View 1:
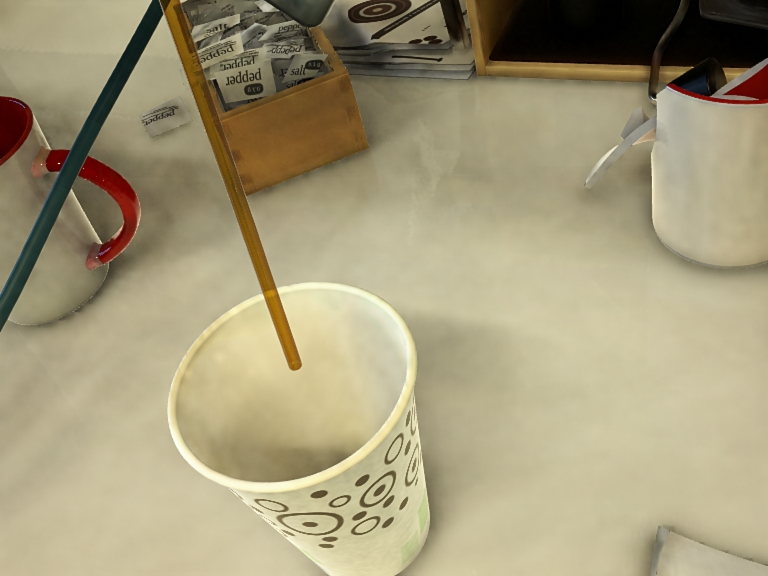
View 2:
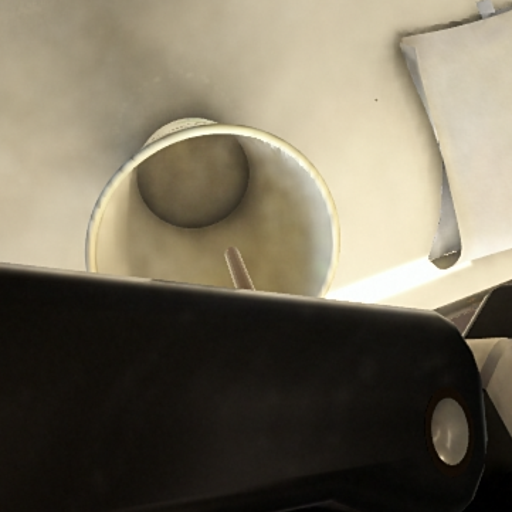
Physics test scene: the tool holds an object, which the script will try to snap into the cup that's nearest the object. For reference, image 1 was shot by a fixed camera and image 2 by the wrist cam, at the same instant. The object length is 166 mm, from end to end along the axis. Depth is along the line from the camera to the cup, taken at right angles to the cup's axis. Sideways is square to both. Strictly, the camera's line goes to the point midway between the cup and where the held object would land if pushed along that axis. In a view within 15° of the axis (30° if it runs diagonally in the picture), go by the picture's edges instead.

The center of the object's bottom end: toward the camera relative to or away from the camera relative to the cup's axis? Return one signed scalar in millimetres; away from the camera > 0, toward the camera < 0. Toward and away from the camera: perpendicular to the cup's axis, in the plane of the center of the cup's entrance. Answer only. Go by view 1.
-3

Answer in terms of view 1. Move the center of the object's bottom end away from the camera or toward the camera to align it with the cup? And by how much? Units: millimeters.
away, 3 mm

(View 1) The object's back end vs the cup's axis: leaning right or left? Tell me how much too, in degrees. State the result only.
right, 5.0°

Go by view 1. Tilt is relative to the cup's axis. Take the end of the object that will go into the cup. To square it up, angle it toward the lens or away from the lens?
Away from the lens

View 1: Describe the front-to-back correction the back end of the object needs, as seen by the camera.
Leaning toward the camera
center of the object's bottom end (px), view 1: (295, 366)
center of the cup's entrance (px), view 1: (289, 374)
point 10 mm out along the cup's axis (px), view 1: (281, 357)
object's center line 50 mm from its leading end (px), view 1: (256, 253)
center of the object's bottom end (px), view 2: (231, 252)
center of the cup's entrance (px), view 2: (217, 251)
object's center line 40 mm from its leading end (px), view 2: (244, 286)
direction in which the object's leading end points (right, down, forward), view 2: [-0.16, -0.17, 0.97]
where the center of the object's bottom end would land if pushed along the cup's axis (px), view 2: (229, 247)
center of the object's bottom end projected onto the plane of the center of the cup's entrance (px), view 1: (300, 376)
